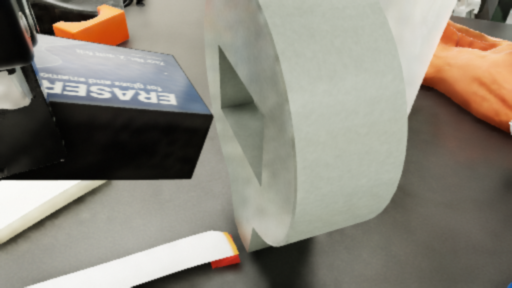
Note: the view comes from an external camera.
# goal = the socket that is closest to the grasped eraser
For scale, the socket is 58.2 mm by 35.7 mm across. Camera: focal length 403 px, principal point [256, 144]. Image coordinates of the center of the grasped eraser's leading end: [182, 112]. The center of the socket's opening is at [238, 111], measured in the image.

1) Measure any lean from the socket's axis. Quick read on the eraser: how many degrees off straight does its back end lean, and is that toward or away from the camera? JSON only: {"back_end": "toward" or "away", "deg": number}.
{"back_end": "toward", "deg": 17}
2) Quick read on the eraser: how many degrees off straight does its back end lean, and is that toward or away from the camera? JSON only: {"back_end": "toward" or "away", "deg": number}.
{"back_end": "toward", "deg": 17}
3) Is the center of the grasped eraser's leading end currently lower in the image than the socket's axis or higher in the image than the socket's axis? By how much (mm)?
Higher, 4.0 mm
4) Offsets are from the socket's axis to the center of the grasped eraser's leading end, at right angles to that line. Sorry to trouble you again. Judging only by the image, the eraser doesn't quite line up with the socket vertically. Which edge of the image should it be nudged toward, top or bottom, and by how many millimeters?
Bottom, 4.0 mm
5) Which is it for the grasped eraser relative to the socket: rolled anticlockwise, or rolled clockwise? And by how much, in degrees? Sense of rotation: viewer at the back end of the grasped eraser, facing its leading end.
Anticlockwise, 2°
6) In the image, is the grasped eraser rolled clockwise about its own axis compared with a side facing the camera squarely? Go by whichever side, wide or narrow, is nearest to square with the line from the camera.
Yes
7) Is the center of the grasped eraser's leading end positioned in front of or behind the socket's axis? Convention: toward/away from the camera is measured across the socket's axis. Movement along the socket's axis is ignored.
Behind
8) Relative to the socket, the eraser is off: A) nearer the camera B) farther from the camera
B
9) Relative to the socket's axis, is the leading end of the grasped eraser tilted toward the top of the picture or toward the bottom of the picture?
Down
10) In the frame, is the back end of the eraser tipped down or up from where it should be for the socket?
up
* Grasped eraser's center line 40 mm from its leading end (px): [79, 103]
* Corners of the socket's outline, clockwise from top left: [217, 42], [264, 116], [261, 188], [221, 108]
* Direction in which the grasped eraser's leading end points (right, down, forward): [0.83, 0.04, 0.55]
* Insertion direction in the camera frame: [0.94, -0.21, 0.27]
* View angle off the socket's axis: 76°
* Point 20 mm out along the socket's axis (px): [191, 120]
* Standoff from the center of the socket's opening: 22.6 mm
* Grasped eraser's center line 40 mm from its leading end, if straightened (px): [81, 131]
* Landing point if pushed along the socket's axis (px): [233, 103]
